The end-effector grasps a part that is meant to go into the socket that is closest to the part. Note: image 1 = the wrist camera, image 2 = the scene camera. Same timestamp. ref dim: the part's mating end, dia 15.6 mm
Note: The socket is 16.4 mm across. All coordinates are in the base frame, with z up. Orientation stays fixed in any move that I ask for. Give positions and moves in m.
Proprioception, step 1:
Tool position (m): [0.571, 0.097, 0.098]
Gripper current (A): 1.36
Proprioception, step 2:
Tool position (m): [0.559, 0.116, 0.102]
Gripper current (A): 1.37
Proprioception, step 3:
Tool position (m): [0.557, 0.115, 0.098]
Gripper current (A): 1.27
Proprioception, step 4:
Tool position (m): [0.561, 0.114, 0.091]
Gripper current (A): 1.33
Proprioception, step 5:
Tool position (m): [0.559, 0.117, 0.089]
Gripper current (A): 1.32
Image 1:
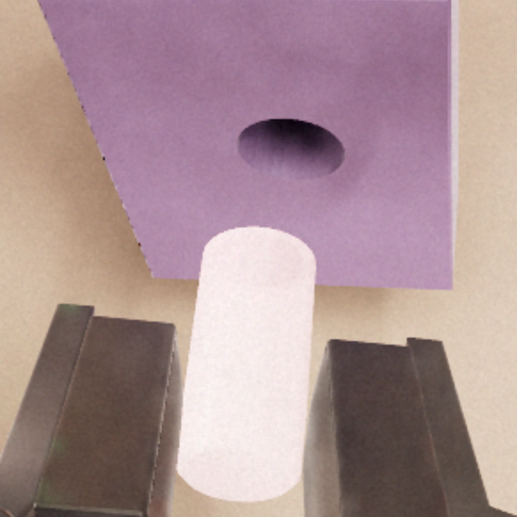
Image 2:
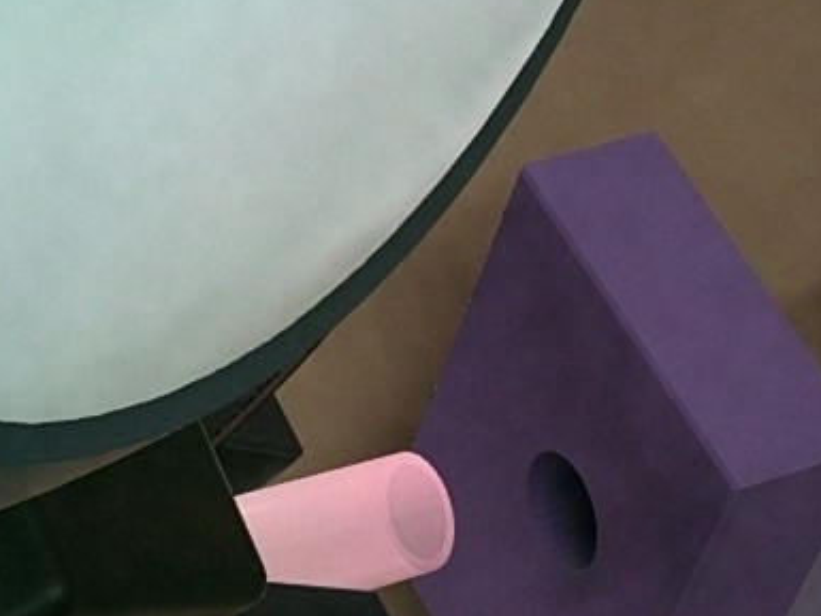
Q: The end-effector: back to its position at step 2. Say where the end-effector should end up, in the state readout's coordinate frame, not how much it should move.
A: [0.559, 0.116, 0.102]
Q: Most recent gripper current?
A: 1.32 A
